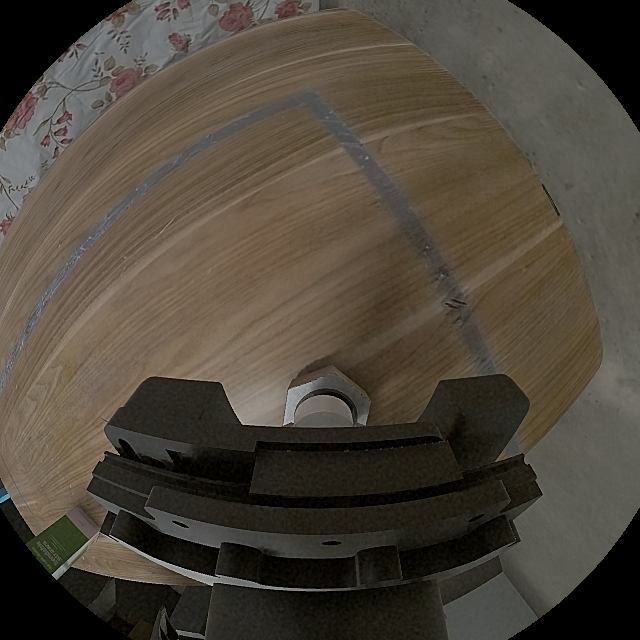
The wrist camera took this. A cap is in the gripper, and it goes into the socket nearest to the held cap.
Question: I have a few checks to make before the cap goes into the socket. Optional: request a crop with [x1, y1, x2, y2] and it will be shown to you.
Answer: [270, 340, 380, 450]
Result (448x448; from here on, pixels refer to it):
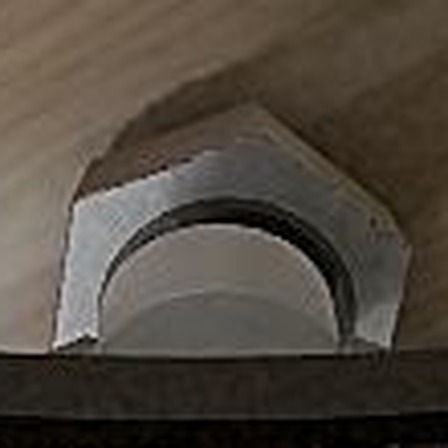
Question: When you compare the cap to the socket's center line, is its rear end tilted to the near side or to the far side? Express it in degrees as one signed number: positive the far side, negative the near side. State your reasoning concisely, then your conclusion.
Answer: If it were straight, the cap would be seen about 22° from end-on
It's seen about 35° from end-on
Its rear end leans 35 - 22 = 13° to the far side, so its leading end points to the near side
Answer: +13
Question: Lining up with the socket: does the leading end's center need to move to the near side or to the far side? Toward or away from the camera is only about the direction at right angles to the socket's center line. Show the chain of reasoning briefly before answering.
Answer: Leading end at (216, 323), socket at (227, 320)
Gap along the axis ≈ 15.7 mm
Pushed straight in, it lands at (215, 290)
Its miss has a component of 30.6 px to the near side
Scale that way ≈ 5.25 px/mm
Offset = 30.6 / 5.25 = 5.8 mm
Answer: far side
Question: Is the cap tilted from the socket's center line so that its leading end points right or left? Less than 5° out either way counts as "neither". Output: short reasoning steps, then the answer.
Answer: Leading end at (216, 323)
10 mm back along its center line: (217, 360)
If it were straight, that would be at (217, 347)
The difference has a component of 0.1 px right
At about 6.66 px/mm, that's 0.1 / 6.66 = 0.0 mm
Its rear end leans asin(0.0 / 10) = 0° that way
Answer: neither
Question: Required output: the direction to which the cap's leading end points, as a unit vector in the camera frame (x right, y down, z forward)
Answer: [-0.01, -0.22, 0.98]
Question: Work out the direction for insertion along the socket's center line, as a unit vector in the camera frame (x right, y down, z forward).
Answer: [0.00, 0.01, 1.00]
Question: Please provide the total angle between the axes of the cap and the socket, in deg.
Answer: 13°
